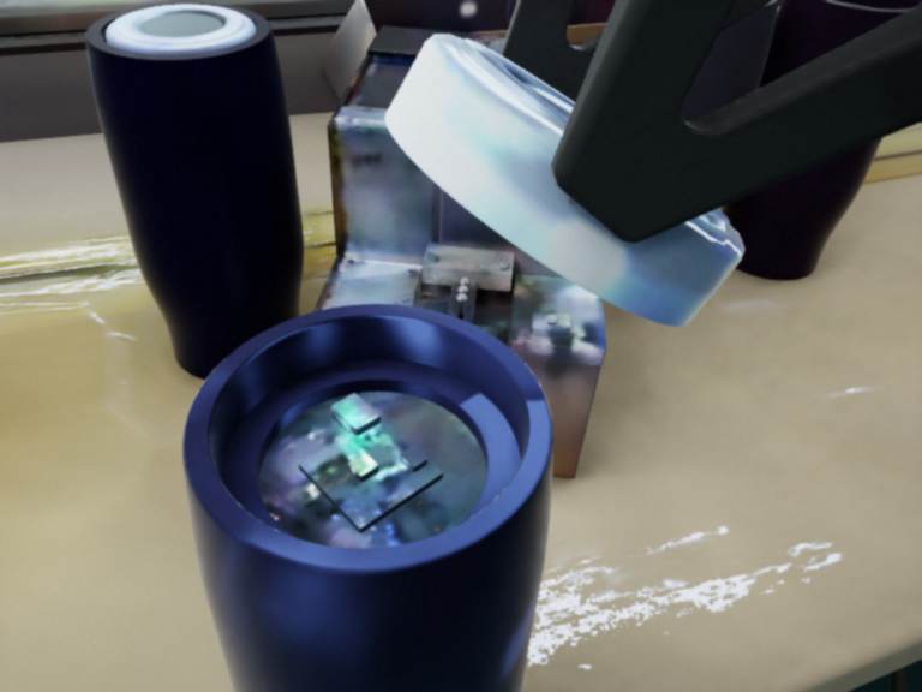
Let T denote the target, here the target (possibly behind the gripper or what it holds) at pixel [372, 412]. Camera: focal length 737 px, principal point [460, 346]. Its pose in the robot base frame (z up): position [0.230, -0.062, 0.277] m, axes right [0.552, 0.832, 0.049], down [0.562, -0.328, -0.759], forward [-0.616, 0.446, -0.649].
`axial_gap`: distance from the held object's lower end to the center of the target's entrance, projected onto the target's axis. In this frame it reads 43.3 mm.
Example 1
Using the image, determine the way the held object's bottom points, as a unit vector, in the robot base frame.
[-0.10, -0.52, -0.85]
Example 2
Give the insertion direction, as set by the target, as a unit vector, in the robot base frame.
[0.00, 0.00, -1.00]
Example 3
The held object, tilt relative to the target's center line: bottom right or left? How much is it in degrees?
28.8 degrees left
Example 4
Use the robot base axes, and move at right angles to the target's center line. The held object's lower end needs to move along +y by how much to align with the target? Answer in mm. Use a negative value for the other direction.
-27
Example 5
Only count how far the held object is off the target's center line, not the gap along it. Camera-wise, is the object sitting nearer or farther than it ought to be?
farther
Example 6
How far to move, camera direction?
6 mm toward the camera.
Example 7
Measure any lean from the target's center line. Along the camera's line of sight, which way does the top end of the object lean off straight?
Away from the camera
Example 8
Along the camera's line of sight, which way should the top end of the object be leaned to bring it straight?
Toward the camera
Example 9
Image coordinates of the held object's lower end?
[542, 211]
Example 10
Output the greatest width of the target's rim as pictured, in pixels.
319
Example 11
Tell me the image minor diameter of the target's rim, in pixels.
230
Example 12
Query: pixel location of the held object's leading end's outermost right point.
[682, 299]
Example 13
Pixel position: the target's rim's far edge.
[387, 315]
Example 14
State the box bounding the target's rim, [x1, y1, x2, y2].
[209, 315, 528, 546]
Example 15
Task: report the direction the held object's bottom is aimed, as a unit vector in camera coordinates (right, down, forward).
[-0.53, 0.76, 0.38]
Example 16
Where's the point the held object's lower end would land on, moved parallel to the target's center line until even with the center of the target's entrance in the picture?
[516, 396]
